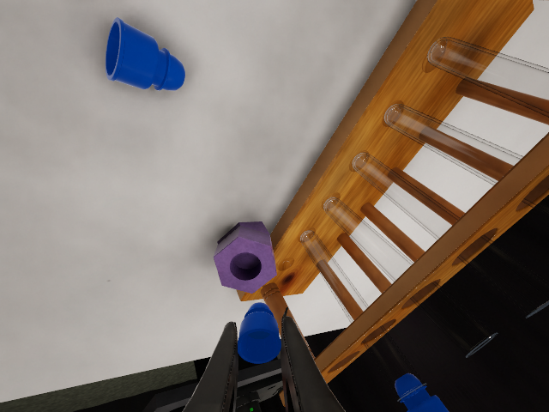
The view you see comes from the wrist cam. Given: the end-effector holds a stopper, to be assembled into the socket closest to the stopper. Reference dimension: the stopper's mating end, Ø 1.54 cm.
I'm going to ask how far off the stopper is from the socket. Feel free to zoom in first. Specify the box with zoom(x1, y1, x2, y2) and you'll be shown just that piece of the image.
zoom(170, 200, 330, 360)
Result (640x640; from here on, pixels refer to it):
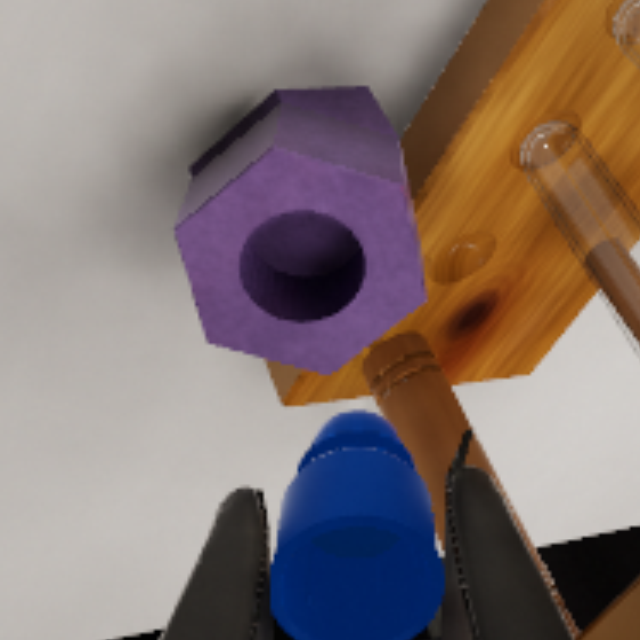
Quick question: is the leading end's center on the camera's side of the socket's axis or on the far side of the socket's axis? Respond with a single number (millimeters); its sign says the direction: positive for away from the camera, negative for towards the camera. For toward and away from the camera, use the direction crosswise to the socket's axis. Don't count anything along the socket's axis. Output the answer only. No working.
2.1
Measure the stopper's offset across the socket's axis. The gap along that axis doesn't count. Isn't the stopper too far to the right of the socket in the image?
Yes
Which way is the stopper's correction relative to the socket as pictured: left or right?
Left
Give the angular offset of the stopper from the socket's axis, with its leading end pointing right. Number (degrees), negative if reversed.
0
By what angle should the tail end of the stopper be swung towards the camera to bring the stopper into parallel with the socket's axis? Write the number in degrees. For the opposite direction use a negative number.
0
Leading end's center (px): (356, 437)
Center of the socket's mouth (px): (302, 267)
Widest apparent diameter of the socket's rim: 127 px
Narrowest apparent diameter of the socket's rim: 111 px
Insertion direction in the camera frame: [-0.05, -0.30, 0.95]
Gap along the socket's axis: 31.5 mm
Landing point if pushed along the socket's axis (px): (357, 282)
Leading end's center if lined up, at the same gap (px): (285, 419)
